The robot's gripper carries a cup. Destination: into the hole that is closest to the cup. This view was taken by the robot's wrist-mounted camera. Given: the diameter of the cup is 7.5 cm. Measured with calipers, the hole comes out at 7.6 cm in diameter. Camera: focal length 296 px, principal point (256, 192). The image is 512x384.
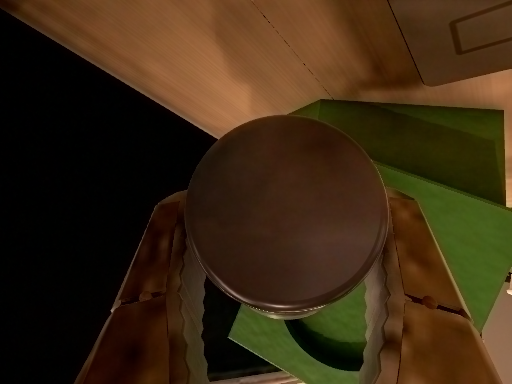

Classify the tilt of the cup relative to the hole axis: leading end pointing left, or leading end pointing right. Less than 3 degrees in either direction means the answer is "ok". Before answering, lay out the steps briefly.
Leading end at (283, 248)
50 mm back along its center line: (283, 235)
If it were straight, that would be at (261, 263)
The difference has a component of 21.2 px right
At about 2.41 px/mm, that's 21.2 / 2.41 = 8.8 mm
Its tail end leans asin(8.8 / 50) = 10° that way, so its leading end points left
Final answer: Left
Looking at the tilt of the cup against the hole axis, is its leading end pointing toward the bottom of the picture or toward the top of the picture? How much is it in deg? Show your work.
Leading end at (283, 248)
50 mm back along its center line: (283, 235)
If it were straight, that would be at (261, 263)
The difference has a component of 27.9 px toward the top of the picture
At about 2.49 px/mm, that's 27.9 / 2.49 = 11.2 mm
Its tail end leans asin(11.2 / 50) = 13° that way, so its leading end points toward the bottom of the picture
Final answer: Down, 13 degrees
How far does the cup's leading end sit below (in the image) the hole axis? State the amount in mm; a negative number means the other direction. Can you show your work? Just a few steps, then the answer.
Leading end at (283, 248), hole at (344, 302)
Gap along the axis ≈ 14.7 mm
Pushed straight in, it lands at (288, 245)
Its miss has a component of 54.5 px toward the top of the picture
Scale that way ≈ 1.7 px/mm
Offset = 54.5 / 1.7 = 32.1 mm
Final answer: -32.1
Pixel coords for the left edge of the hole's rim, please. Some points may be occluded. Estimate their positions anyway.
(279, 297)
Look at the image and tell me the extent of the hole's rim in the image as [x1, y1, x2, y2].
[280, 237, 417, 371]
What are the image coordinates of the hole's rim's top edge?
(343, 236)
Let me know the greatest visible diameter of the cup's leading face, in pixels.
135 px
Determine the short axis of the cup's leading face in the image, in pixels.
131 px
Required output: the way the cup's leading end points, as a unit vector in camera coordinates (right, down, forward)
[0.09, 0.28, 0.95]
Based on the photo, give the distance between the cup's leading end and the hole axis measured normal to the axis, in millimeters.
45.7 mm
